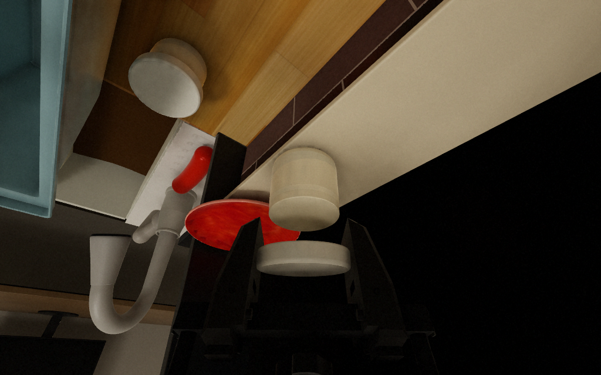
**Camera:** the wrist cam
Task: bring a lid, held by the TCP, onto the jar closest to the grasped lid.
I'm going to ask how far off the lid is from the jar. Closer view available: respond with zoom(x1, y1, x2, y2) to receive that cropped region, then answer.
zoom(200, 160, 370, 330)
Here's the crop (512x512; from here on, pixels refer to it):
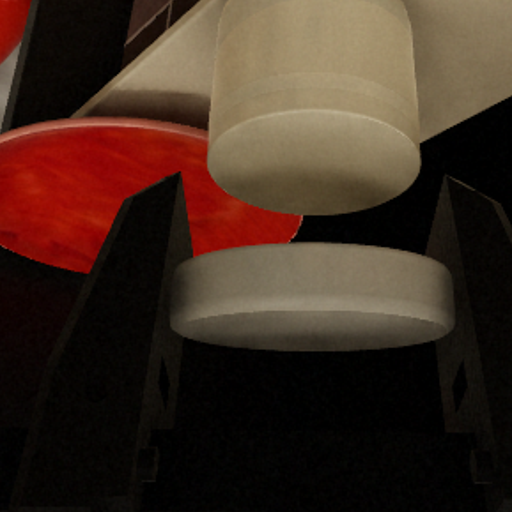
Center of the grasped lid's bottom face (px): [311, 277]
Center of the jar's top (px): [313, 170]
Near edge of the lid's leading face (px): [312, 241]
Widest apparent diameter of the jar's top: 213 px
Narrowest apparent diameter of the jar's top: 103 px
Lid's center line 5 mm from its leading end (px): [311, 309]
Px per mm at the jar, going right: 5.4
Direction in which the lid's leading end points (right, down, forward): [0.01, -0.89, 0.45]
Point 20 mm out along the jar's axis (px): [312, 274]
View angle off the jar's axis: 61 deg
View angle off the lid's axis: 78 deg
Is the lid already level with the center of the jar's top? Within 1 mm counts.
No
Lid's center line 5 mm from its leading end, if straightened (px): [311, 307]
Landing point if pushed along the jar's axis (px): [312, 161]
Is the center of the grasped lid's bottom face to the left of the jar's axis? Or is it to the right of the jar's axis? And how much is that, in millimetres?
0.2 mm left
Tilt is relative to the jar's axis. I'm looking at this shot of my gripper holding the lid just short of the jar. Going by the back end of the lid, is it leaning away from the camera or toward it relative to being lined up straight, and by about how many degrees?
Away from the camera, 9°
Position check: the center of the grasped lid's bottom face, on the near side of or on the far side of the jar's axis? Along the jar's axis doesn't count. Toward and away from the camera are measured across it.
Near side
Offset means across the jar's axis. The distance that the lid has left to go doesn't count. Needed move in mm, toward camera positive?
-3.1 mm
